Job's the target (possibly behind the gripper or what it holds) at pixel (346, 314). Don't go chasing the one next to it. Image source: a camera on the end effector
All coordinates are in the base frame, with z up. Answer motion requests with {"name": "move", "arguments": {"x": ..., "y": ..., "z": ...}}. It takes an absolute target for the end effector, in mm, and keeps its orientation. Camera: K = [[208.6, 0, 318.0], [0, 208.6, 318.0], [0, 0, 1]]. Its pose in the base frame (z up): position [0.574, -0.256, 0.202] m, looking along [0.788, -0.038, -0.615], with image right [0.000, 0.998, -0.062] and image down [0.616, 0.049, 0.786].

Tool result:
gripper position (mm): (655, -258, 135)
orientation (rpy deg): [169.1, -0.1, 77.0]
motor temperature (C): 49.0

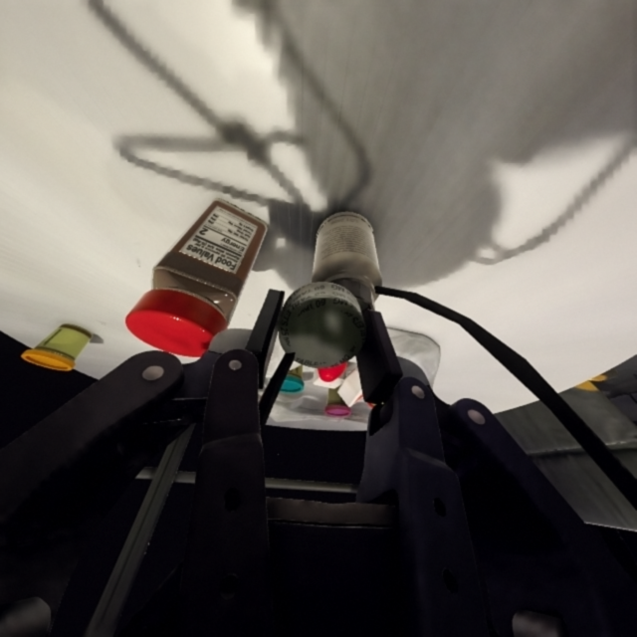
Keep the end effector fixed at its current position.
{"name": "move", "arguments": {"x": 655, "y": -258, "z": 135}}

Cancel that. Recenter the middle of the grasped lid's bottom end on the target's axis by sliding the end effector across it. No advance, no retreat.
{"name": "move", "arguments": {"x": 670, "y": -244, "z": 135}}

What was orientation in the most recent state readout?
[169.1, -0.1, 77.0]
